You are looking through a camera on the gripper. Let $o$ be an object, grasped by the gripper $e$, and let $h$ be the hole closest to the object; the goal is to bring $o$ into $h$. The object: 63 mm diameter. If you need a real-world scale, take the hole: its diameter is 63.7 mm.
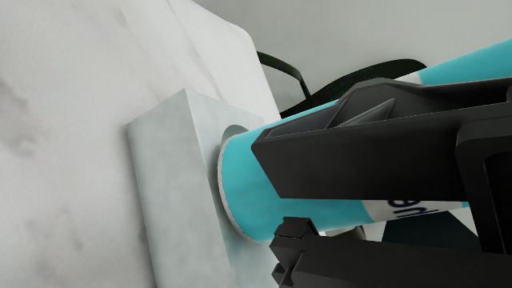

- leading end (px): [250, 187]
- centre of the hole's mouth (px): [252, 170]
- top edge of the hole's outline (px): [234, 124]
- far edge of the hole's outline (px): [271, 163]
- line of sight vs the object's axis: 60.4 degrees
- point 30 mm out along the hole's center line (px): [293, 152]
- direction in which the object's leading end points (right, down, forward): [-0.85, 0.28, 0.45]
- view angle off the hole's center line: 62.6 degrees
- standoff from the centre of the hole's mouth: 4 mm
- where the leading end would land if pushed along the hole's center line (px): [245, 189]
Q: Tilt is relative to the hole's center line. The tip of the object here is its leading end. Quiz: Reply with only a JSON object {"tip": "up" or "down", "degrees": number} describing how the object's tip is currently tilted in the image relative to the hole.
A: {"tip": "up", "degrees": 6.1}
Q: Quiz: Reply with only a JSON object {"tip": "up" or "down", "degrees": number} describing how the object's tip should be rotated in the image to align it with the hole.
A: {"tip": "down", "degrees": 6.1}
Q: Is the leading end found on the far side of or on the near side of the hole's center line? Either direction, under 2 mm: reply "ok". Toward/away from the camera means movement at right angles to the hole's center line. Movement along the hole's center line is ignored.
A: near side
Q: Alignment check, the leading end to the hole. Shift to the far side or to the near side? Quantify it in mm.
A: far side, 18 mm
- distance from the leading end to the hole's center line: 20 mm
